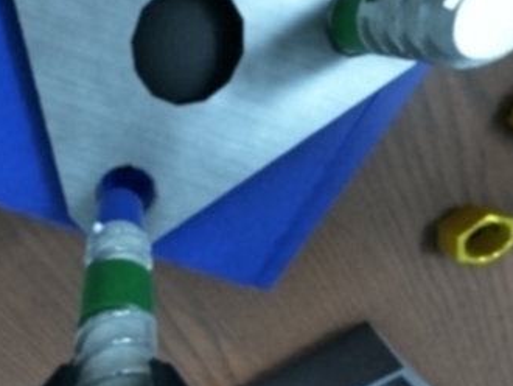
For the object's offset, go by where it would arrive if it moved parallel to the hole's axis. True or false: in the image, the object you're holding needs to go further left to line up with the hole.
False

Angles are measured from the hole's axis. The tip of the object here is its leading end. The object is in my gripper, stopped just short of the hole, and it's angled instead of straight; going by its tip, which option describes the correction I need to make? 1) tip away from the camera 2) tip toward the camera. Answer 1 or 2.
1

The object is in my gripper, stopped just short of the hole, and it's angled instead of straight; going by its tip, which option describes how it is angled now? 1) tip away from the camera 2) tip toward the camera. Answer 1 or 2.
2

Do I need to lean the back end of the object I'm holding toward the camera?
Yes.
